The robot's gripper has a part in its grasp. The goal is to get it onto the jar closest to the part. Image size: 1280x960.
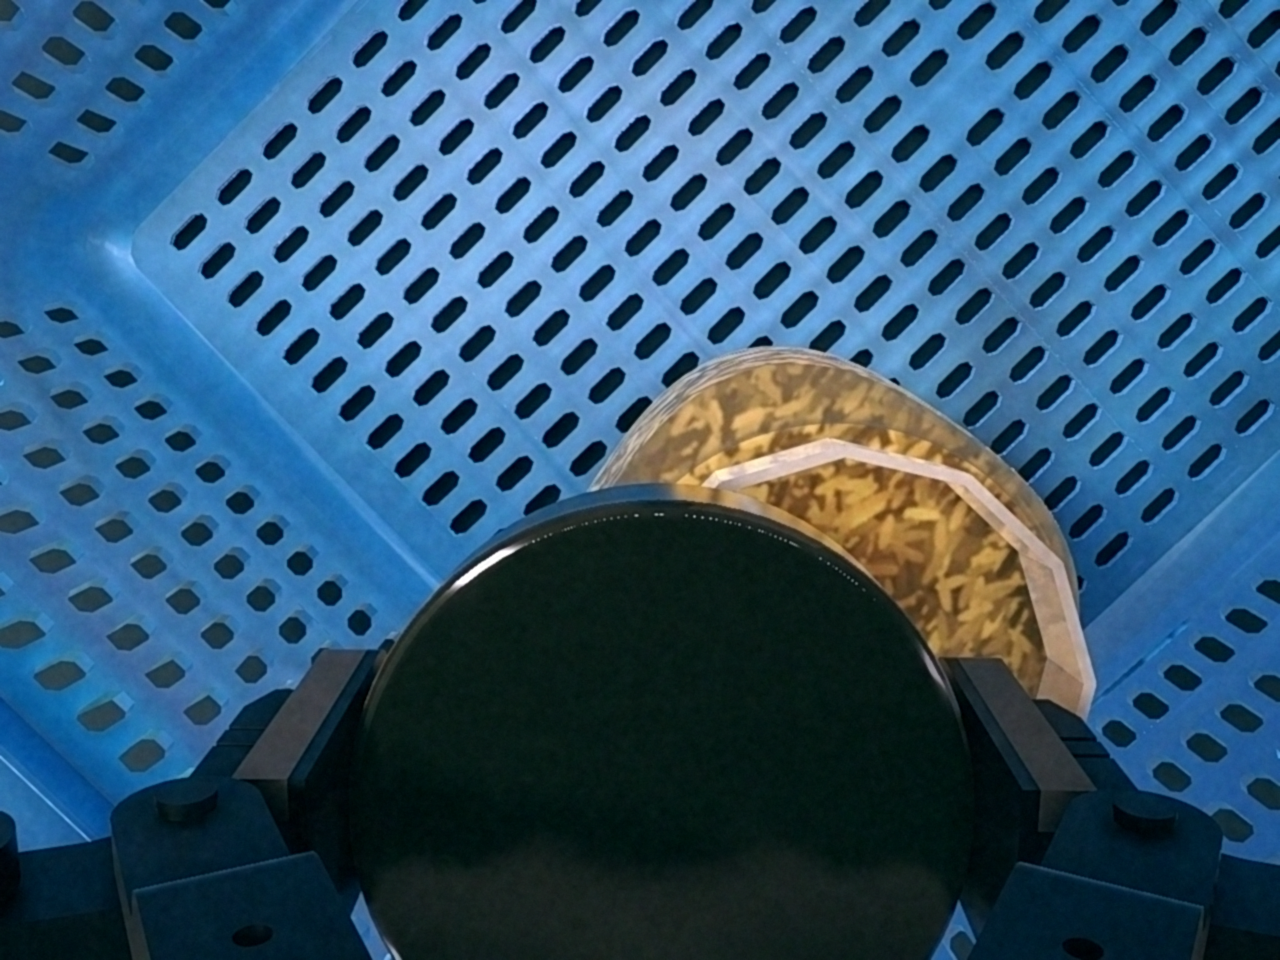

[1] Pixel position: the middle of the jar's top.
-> (849, 691)
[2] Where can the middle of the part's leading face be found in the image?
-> (659, 759)
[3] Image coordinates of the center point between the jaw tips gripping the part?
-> (660, 734)
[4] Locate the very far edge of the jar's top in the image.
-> (911, 918)
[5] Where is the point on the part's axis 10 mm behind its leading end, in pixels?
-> (660, 789)
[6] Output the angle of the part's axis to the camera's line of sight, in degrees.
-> 18
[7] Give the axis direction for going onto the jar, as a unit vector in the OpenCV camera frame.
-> [0.01, -0.09, 1.00]
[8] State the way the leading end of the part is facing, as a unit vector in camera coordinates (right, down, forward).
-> [0.01, -0.11, 0.99]
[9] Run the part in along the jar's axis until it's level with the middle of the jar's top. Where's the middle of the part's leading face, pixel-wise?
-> (659, 748)
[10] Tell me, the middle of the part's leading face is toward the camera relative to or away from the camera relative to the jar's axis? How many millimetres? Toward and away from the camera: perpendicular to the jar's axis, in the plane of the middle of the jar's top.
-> 0.6 mm away
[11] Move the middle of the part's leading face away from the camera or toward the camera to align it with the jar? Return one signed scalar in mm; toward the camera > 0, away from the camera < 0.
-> 0.6
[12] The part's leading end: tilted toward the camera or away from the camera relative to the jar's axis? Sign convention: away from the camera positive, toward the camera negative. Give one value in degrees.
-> -1
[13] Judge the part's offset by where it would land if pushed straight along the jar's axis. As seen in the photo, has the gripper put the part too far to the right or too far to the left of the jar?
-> It has put it too far to the left.
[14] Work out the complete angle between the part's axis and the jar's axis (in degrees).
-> 1
